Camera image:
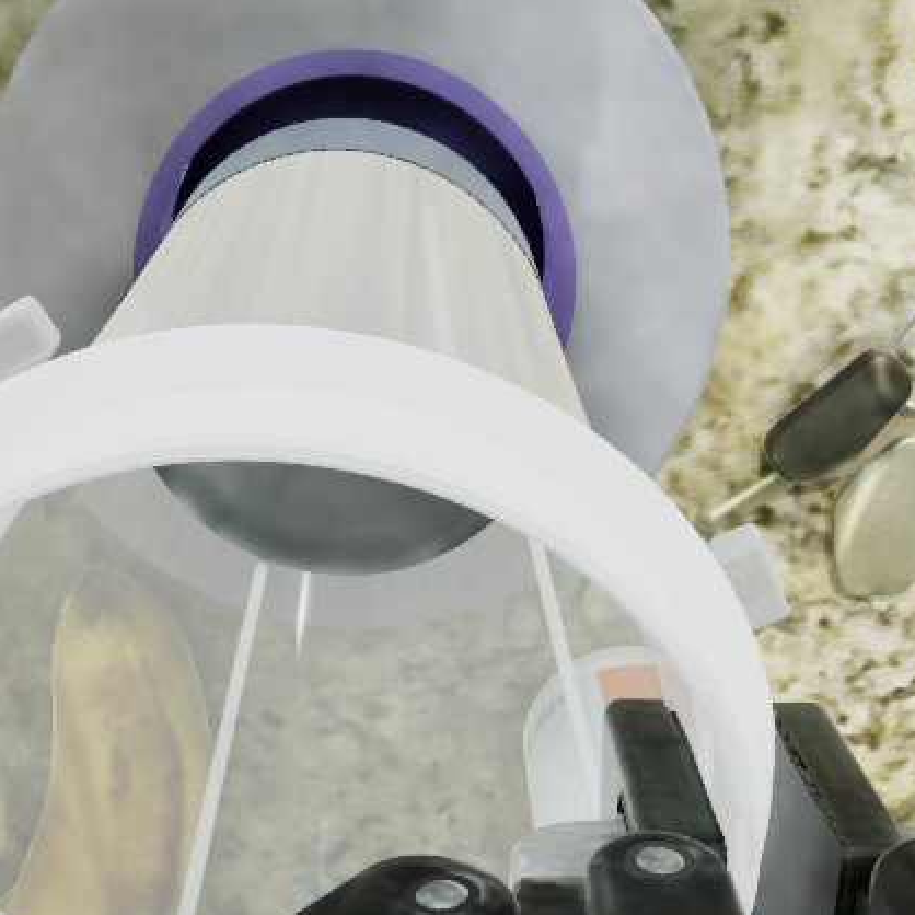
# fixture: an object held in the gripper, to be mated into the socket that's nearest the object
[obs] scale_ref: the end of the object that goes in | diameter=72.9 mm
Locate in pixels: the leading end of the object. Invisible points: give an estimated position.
[349, 316]

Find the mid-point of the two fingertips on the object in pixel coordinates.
[707, 783]

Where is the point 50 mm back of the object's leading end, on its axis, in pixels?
[335, 430]

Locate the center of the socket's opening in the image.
[355, 292]

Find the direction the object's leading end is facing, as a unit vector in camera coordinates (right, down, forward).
[0.01, -0.60, 0.80]

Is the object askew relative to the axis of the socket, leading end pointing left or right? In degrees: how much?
right, 1°

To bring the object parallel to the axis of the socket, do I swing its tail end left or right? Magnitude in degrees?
right, 1°

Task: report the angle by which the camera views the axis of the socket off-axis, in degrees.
14°

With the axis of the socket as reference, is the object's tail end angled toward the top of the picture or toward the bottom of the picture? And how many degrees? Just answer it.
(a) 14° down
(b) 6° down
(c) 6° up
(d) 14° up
b

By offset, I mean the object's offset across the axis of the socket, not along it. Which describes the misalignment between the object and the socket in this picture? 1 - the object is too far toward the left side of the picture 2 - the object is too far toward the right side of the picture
1

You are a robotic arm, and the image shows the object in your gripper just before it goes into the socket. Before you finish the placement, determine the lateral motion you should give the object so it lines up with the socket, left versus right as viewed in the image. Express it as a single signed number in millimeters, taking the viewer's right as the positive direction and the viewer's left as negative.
+1 mm

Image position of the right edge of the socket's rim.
[554, 291]

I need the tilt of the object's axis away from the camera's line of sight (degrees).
21°

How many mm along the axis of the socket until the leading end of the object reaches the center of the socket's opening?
Can't tell exactly from nearly end-on: probably 0 to 14 mm. A look from the side would help.

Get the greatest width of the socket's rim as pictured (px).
408 px

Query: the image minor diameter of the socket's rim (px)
396 px

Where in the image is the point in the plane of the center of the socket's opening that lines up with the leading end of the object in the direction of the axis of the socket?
[350, 307]

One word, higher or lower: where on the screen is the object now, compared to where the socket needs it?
lower

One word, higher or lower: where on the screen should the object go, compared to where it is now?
higher

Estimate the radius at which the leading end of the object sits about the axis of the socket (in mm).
3 mm
